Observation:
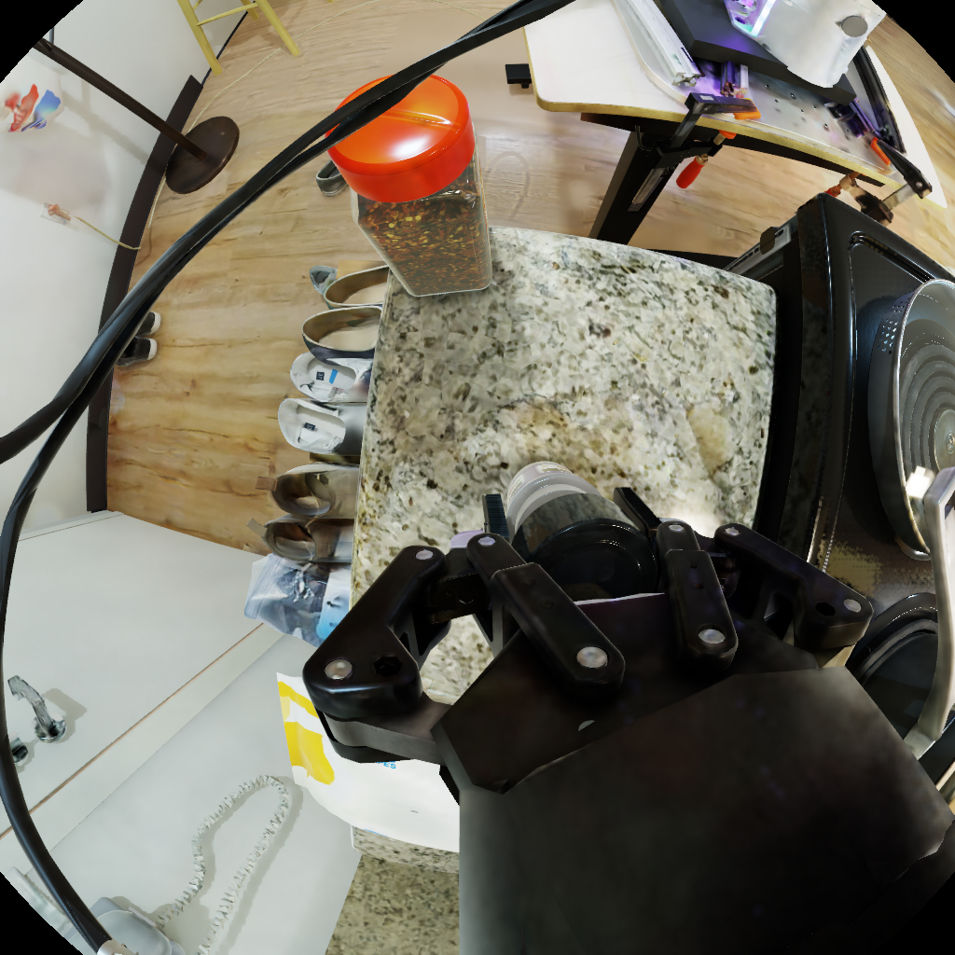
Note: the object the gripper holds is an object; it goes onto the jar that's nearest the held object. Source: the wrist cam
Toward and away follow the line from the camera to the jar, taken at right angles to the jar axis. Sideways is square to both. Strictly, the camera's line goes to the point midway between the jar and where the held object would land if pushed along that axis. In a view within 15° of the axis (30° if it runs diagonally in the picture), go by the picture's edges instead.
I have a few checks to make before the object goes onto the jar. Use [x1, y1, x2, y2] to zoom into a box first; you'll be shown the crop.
[460, 450, 670, 660]
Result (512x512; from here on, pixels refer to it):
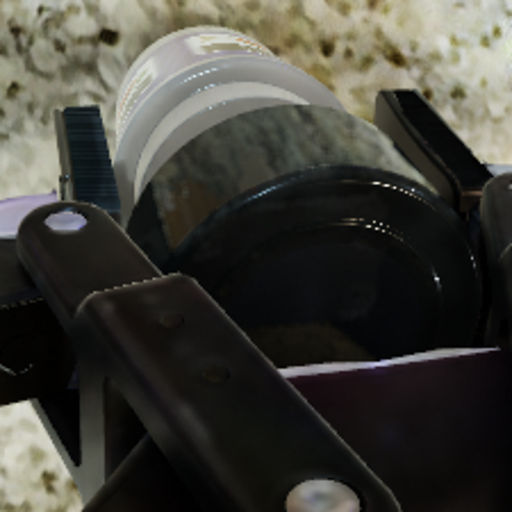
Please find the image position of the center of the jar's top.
(255, 215)
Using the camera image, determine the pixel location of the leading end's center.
(279, 253)
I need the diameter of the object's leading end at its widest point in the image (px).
317 px
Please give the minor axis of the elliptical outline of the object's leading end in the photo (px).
266 px
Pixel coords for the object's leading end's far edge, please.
(333, 364)
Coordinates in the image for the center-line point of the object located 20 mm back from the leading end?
(317, 329)
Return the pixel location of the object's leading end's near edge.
(214, 124)
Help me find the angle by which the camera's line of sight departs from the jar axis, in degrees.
16°
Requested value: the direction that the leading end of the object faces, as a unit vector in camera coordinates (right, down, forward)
[-0.04, -0.31, 0.95]
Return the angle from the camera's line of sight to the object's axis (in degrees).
32°
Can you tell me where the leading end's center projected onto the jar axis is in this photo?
(275, 255)
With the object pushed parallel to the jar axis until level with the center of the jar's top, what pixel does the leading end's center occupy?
(258, 213)
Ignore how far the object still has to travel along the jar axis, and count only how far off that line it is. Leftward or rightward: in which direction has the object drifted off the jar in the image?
Rightward
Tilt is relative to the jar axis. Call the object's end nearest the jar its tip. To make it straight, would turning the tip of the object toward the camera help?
No
